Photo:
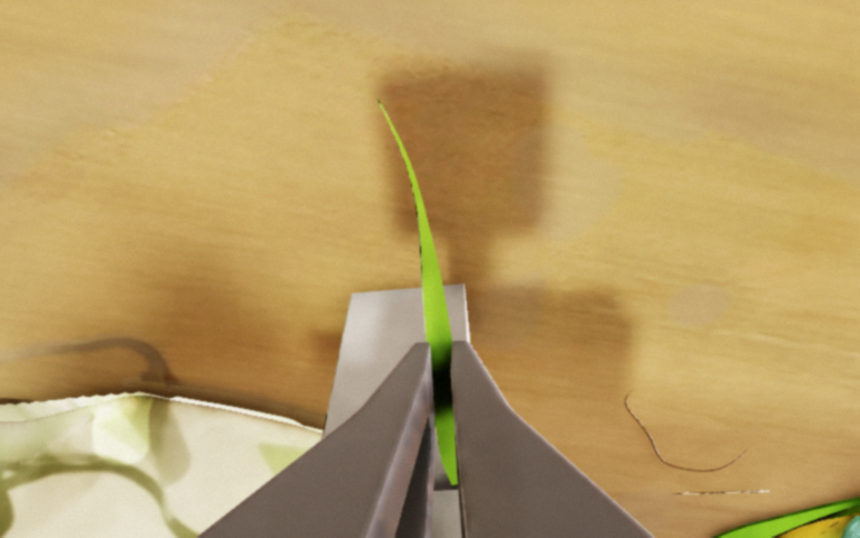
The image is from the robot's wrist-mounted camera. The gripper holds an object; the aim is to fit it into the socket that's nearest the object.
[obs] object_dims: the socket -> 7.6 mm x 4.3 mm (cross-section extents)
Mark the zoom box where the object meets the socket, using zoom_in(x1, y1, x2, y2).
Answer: zoom_in(370, 350, 530, 510)
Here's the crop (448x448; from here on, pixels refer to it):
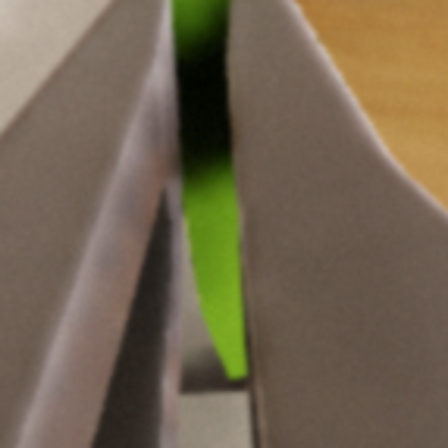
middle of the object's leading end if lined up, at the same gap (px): [203, 350]
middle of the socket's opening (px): [207, 369]
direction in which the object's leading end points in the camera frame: [0.12, 0.90, 0.42]
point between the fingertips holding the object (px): [206, 46]
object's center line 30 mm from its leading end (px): [196, 50]
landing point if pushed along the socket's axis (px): [243, 386]
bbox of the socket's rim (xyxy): [159, 343, 255, 395]
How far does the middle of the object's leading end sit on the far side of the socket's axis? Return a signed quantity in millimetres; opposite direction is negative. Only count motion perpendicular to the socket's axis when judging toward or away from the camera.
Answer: -2.1
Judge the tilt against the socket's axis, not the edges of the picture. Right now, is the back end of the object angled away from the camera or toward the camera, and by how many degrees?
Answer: Away from the camera, 11 degrees
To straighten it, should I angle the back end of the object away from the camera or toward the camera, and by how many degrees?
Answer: Toward the camera, 11 degrees
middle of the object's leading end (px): [240, 367]
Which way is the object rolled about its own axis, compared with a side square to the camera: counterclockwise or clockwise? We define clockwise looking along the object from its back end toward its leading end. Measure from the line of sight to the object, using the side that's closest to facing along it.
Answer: counterclockwise
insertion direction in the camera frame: [0.12, 0.81, 0.58]
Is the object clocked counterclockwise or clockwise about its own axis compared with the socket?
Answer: counterclockwise
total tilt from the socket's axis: 11°
